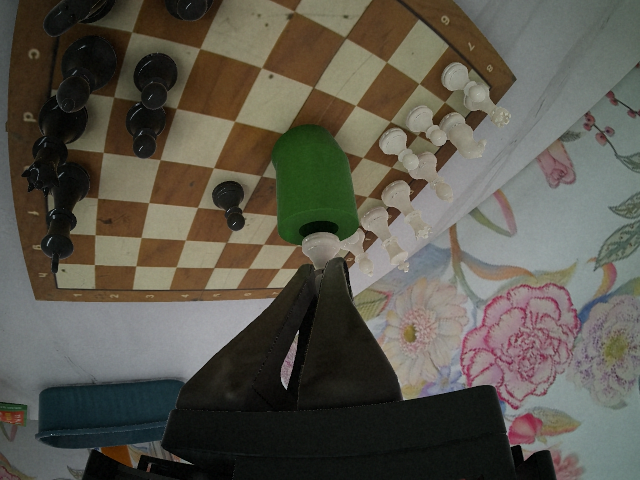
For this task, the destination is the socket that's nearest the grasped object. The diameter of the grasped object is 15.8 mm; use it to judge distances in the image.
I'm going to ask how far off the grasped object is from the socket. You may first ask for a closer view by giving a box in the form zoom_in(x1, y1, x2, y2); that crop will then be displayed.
zoom_in(280, 200, 380, 300)
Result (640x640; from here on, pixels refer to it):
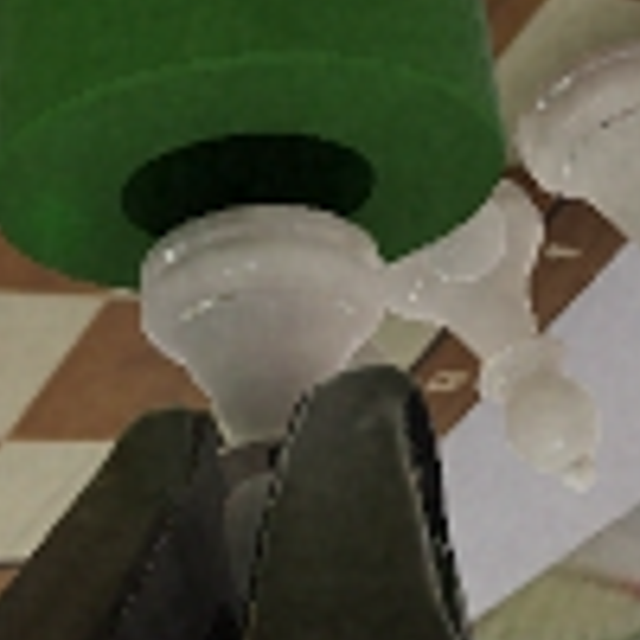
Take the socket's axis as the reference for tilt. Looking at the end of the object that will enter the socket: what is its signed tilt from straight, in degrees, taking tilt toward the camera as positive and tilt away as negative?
-6°
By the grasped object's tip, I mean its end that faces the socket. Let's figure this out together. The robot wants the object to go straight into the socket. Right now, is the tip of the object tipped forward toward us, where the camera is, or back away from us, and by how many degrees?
Back away from us, 6 degrees.
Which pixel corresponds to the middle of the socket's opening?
(247, 192)
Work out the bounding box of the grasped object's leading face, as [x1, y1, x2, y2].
[139, 201, 379, 322]
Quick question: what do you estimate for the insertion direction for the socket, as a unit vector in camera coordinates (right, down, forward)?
[-0.09, -0.91, 0.41]
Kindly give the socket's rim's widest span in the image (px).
257 px
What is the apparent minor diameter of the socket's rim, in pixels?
112 px
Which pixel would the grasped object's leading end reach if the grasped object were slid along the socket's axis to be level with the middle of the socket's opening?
(255, 219)
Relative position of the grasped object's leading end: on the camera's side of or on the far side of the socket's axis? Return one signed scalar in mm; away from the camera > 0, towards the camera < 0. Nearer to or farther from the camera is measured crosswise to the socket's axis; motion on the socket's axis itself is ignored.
+4
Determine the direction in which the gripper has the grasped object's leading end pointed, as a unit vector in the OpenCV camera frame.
[-0.07, -0.86, 0.50]
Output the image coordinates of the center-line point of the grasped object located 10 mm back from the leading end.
(271, 401)
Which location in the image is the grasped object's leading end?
(260, 264)
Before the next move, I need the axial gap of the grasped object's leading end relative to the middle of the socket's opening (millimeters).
3 mm
